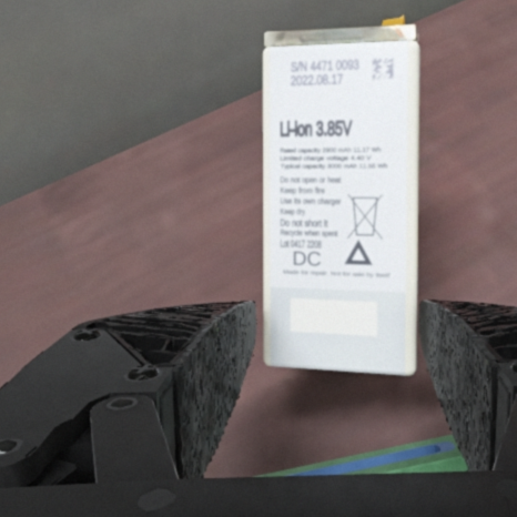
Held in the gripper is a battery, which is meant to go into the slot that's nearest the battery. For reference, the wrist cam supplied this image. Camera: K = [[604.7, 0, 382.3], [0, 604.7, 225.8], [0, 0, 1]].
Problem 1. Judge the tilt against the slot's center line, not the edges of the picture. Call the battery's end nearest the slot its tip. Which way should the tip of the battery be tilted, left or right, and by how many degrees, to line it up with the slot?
Right, 10 degrees
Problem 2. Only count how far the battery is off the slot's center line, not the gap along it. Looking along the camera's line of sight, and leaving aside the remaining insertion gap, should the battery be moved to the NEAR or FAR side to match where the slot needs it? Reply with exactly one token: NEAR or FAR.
FAR
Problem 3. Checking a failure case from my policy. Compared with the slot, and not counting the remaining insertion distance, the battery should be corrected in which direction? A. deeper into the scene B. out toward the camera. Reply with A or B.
A
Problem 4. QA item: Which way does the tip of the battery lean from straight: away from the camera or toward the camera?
The tip leans 12° away from the camera.
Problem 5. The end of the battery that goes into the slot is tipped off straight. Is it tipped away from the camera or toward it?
away
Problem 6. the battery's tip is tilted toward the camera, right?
no
